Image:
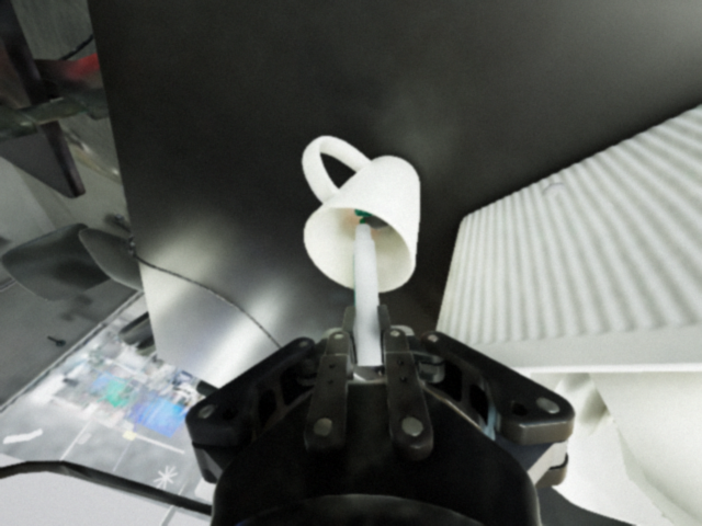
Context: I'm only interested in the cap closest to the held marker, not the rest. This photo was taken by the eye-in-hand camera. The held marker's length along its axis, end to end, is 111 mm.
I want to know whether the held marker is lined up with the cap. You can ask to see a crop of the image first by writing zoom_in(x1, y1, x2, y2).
zoom_in(300, 170, 410, 280)
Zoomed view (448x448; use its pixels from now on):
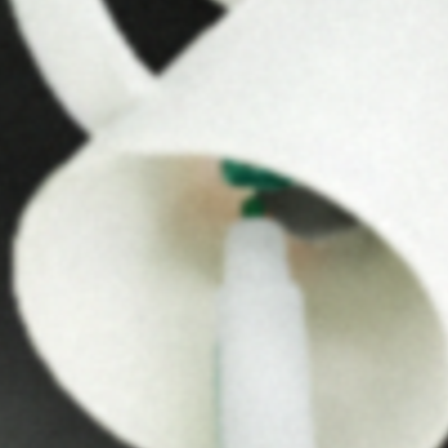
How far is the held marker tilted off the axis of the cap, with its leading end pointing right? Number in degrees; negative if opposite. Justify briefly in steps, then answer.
Leading end at [252, 198]
50 mm back along its center line: [264, 435]
If it were straight, that would be at [243, 443]
The difference has a component of 20.3 px right
At about 5.17 px/mm, that's 20.3 / 5.17 = 3.9 mm
Its tail end leans asin(3.9 / 50) = 4° that way, so its leading end points left
Answer: -4
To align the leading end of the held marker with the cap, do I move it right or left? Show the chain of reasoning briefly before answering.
Leading end at [252, 198], cap at [262, 179]
Gap along the axis ≈ 2.8 mm
Pushed straight in, it lands at [252, 185]
Its miss has a component of 9.0 px left
Scale that way ≈ 4.99 px/mm
Offset = 9.0 / 4.99 = 1.8 mm
Answer: right
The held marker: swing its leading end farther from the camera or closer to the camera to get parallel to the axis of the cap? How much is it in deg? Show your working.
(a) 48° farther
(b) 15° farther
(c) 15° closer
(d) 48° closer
If it were straight, the held marker would be seen about 77° from end-on
It's seen about 62° from end-on
Its tail end leans 77 - 62 = 15° closer to the camera, so its leading end points farther from the camera
Answer: c
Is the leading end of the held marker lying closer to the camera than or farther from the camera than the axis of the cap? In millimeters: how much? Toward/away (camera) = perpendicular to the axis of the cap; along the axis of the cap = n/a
Unclear from this view: probably between 1.0 mm closer and 14.0 mm farther. I'd look again from closer, or from another side.
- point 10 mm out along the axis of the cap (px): [260, 229]
